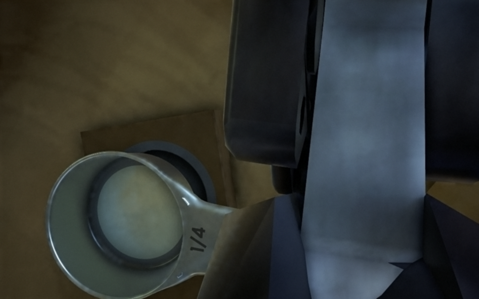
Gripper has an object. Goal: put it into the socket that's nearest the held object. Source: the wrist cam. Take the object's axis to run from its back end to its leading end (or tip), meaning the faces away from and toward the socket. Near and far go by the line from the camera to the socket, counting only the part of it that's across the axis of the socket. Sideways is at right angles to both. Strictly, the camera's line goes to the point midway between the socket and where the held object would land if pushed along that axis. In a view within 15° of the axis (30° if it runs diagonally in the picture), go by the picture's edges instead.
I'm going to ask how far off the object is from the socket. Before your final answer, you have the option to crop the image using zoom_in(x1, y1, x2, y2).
zoom_in(60, 69, 290, 299)
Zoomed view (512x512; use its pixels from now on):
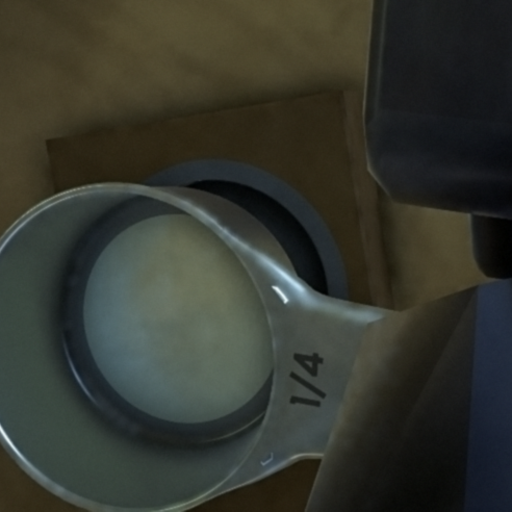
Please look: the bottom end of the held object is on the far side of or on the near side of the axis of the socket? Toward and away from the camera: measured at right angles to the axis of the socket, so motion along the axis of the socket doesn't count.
Near side
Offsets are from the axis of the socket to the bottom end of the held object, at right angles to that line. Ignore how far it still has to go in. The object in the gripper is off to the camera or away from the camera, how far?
To the camera, 8.9 mm.
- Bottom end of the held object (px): [182, 318]
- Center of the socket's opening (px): [216, 295]
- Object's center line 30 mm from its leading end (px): [104, 361]
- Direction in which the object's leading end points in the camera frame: [0.19, -0.08, 0.98]
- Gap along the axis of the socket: 36.2 mm
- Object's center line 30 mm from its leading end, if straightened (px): [102, 361]
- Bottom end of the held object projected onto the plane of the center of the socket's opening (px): [248, 282]
